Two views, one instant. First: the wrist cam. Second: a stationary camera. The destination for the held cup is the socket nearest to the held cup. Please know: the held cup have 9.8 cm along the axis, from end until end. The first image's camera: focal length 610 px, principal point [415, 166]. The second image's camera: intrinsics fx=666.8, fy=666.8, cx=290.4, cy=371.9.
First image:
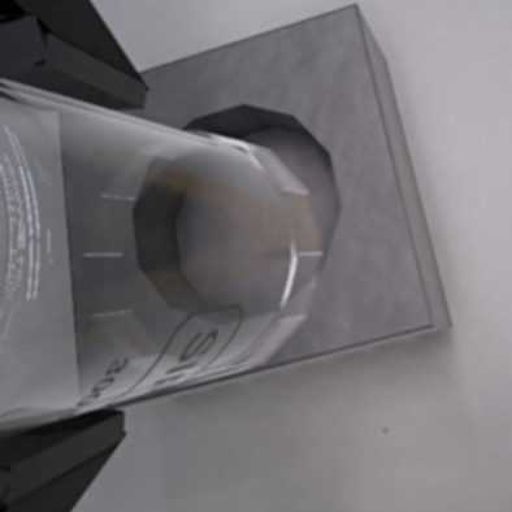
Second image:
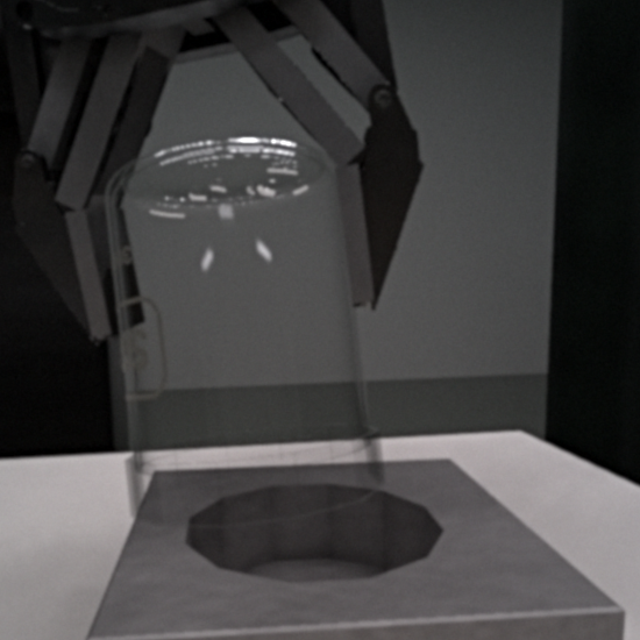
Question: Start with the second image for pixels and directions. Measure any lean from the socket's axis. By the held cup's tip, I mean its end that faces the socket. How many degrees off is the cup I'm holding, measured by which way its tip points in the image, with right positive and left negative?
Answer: 5°

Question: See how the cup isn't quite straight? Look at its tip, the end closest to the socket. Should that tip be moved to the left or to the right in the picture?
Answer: Left

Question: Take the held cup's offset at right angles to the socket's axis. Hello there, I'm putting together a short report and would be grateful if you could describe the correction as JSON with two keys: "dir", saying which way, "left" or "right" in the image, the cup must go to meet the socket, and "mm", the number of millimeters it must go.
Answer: {"dir": "right", "mm": 16}

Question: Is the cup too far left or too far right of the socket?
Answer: left

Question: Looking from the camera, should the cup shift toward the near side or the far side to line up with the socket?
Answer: Near side

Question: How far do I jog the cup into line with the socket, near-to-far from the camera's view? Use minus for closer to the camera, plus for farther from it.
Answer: -3 mm

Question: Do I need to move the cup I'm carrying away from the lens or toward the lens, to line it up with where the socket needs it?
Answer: I need to move it toward the lens.

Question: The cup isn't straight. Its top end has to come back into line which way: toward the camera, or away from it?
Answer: toward

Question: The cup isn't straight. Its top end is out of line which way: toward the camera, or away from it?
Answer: away

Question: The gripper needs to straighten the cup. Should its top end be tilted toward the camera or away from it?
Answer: toward
